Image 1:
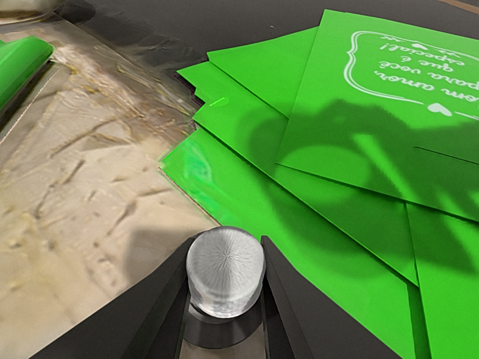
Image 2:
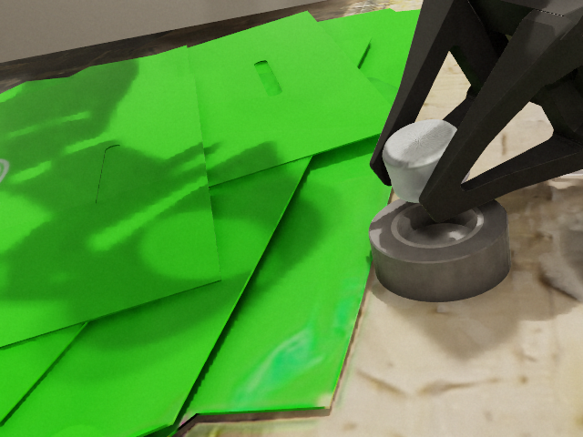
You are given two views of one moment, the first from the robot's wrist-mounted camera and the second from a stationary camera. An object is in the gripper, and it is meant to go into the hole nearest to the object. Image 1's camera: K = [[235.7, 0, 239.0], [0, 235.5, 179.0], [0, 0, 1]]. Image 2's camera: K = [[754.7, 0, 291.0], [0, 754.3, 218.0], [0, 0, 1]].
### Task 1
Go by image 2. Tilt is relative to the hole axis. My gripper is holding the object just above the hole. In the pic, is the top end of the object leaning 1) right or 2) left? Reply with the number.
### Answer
2
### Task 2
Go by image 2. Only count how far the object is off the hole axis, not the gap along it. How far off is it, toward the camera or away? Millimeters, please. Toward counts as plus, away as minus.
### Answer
-4.8 mm
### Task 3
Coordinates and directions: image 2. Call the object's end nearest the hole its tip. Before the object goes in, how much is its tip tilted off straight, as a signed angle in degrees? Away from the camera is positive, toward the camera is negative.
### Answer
+7°
